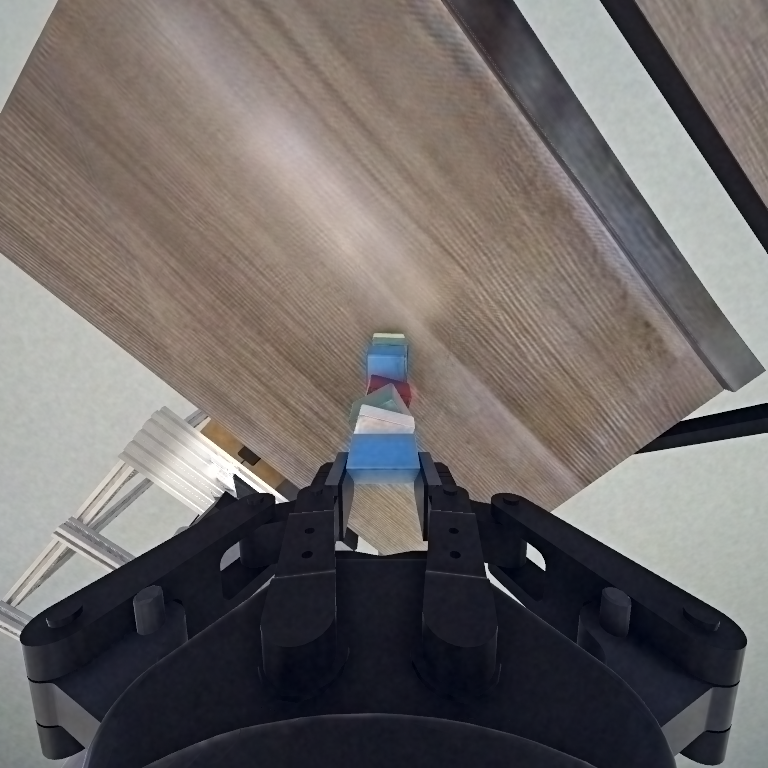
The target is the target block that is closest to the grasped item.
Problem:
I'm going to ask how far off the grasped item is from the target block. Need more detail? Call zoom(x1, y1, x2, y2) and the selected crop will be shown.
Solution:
zoom(300, 390, 440, 530)
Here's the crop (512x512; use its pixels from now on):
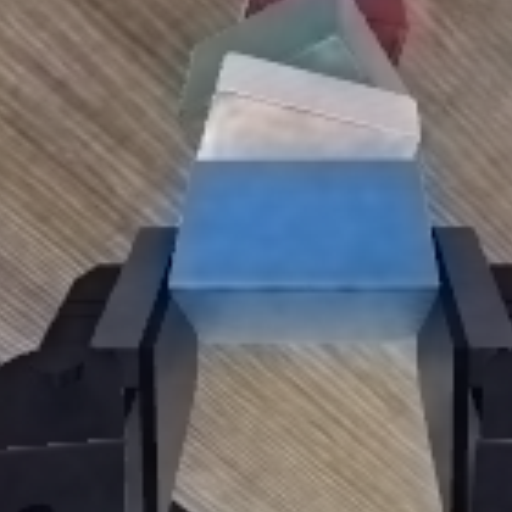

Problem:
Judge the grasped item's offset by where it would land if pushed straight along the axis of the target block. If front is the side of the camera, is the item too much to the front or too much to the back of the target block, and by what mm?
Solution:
Too much to the front, 2 mm.

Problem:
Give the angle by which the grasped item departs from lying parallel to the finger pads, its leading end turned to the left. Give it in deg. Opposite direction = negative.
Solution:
0

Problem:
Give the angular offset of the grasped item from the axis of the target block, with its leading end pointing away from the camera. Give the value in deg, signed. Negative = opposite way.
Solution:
-1

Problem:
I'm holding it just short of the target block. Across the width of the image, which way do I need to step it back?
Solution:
To the left.

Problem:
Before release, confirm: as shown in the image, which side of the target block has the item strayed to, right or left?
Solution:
Right

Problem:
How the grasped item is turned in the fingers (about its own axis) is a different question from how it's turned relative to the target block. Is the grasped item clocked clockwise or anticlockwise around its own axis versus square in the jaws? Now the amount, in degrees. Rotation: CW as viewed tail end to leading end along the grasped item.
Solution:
0°

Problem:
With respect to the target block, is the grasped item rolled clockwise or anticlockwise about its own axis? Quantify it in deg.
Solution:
anticlockwise, 16°

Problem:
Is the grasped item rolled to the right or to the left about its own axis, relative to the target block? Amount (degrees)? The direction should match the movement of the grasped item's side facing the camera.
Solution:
left, 16°
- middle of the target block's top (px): (294,198)
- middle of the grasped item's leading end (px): (307,248)
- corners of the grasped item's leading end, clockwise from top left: (192,154), (420,153), (415,337), (201,338)
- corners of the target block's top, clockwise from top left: (216,86), (422,138), (367,304), (171,257)
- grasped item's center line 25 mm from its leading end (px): (305,368)
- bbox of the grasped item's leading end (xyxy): [192, 153, 420, 338]
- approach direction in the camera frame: [0.01, -0.32, 0.95]
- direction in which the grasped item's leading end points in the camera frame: [0.01, -0.34, 0.94]
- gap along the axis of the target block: 17 mm
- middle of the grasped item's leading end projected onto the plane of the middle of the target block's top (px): (308,186)
